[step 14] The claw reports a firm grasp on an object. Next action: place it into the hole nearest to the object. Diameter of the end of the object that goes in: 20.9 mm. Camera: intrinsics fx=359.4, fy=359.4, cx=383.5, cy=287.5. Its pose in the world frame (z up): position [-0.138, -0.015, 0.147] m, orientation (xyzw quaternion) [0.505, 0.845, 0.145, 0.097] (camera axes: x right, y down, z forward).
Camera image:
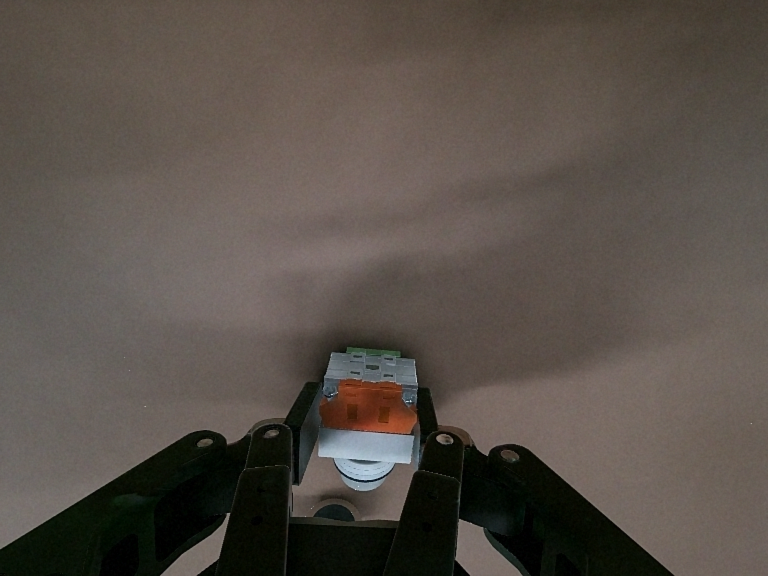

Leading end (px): (363, 471)
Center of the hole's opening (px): (332, 524)
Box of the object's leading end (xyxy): [340, 452, 386, 491]
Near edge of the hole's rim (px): (330, 548)
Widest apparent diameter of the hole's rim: 46 px
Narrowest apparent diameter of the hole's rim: 42 px
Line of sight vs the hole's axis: 35 degrees
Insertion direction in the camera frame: [-0.07, 0.93, 0.36]
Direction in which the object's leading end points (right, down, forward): [-0.08, 0.93, 0.36]
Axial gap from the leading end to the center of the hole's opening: 32.4 mm
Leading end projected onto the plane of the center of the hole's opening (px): (359, 521)
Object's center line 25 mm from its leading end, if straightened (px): (366, 427)
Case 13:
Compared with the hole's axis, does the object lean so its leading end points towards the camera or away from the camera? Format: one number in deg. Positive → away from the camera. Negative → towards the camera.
0
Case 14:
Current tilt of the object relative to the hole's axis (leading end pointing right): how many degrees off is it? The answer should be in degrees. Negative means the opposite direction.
-1
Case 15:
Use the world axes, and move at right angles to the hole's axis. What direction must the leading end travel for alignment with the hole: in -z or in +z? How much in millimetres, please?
2.9 mm +z
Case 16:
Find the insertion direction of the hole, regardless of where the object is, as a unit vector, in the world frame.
[0.91, 0.40, -0.02]
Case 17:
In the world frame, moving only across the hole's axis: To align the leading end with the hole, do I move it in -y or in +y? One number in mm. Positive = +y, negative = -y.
-11.6
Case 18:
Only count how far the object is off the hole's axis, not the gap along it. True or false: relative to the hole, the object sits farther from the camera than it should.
True
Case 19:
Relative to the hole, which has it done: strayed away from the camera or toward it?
away
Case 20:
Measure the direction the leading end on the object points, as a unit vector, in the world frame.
[0.92, 0.39, -0.01]
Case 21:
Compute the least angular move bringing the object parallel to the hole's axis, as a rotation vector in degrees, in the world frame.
[0, 0, 1]
